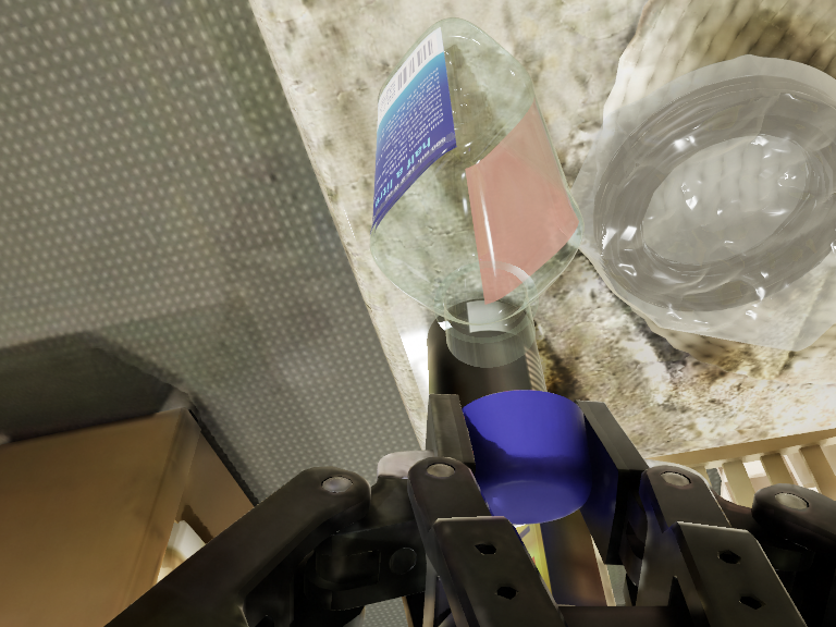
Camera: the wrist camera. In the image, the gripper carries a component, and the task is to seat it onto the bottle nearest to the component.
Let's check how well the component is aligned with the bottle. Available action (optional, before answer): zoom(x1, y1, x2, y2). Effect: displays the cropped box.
zoom(320, 230, 660, 570)
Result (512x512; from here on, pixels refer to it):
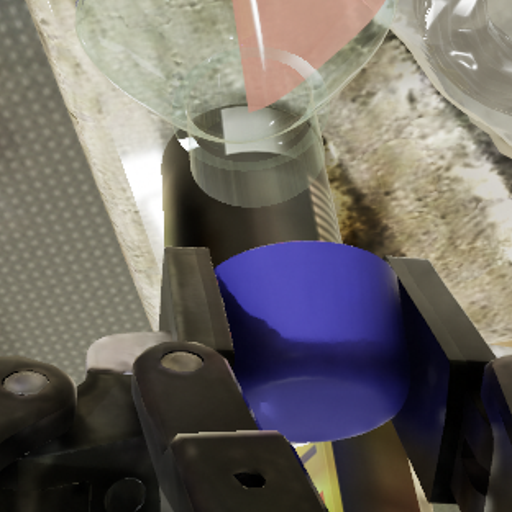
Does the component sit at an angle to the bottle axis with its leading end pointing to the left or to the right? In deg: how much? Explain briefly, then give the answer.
Leading end at (298,291)
20 mm back along its center line: (309,412)
If it were straight, that would be at (316,399)
The difference has a component of 8.8 px to the left
At about 6.95 px/mm, that's 8.8 / 6.95 = 1.3 mm
Its back end leans asin(1.3 / 20) = 4° that way, so its leading end points to the right
Answer: 4° right
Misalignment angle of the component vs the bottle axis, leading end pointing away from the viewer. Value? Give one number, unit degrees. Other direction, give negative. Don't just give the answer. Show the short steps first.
If it were straight, the component would be seen about 51° from end-on
It's seen about 61° from end-on
Its back end leans 61 - 51 = 10° away from the viewer, so its leading end points toward the viewer
Answer: -10
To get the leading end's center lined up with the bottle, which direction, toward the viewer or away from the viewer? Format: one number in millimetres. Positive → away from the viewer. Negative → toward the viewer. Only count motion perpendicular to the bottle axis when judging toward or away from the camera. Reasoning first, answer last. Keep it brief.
Leading end at (298,291), bottle at (257,160)
Gap along the axis ≈ 37.4 mm
Pushed straight on, it lands at (271,135)
Its miss has a component of 22.9 px toward the viewer
Scale that way ≈ 3.89 px/mm
Offset = 22.9 / 3.89 = 5.9 mm
Answer: +5.9
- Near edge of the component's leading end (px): (289,239)
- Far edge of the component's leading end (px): (305,337)
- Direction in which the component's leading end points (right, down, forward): [0.01, -0.78, 0.63]
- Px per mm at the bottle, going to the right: 5.3
